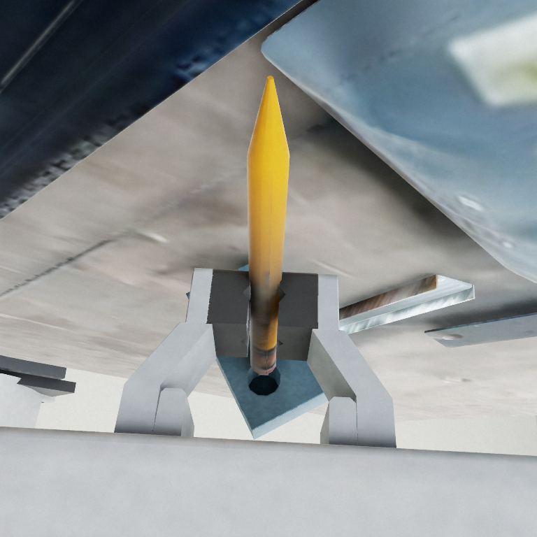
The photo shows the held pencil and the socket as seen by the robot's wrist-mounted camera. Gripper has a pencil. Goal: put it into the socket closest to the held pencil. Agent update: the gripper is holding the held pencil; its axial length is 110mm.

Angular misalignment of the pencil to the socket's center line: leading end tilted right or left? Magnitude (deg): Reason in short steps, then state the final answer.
Leading end at (263, 365)
50 mm back along its center line: (265, 279)
If it were straight, that would be at (262, 322)
The difference has a component of 2.7 px right
At about 4.06 px/mm, that's 2.7 / 4.06 = 0.7 mm
Its back end leans asin(0.7 / 50) = 1° that way, so its leading end points left
Answer: Left, 1°
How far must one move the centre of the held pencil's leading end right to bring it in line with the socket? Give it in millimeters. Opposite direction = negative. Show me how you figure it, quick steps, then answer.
Leading end at (263, 365), socket at (263, 378)
Gap along the axis ≈ 3.1 mm
Pushed straight in, it lands at (263, 367)
Its miss has a component of 0.1 px left
Scale that way ≈ 3.06 px/mm
Offset = 0.1 / 3.06 = 0.0 mm
Answer: 0.0
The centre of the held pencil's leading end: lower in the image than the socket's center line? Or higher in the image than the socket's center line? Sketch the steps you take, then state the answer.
Leading end at (263, 365), socket at (263, 378)
Gap along the axis ≈ 3.1 mm
Pushed straight in, it lands at (263, 367)
Its miss has a component of 11.0 px up in the image
Scale that way ≈ 3.05 px/mm
Offset = 11.0 / 3.05 = 3.6 mm
Answer: Higher
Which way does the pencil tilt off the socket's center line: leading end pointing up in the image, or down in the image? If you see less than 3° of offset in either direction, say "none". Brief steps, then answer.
Leading end at (263, 365)
50 mm back along its center line: (265, 279)
If it were straight, that would be at (262, 322)
The difference has a component of 45.2 px up in the image
At about 3.86 px/mm, that's 45.2 / 3.86 = 11.7 mm
Its back end leans asin(11.7 / 50) = 14° that way, so its leading end points down in the image
Answer: Down
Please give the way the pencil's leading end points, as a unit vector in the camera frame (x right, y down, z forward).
[-0.02, 0.57, 0.82]
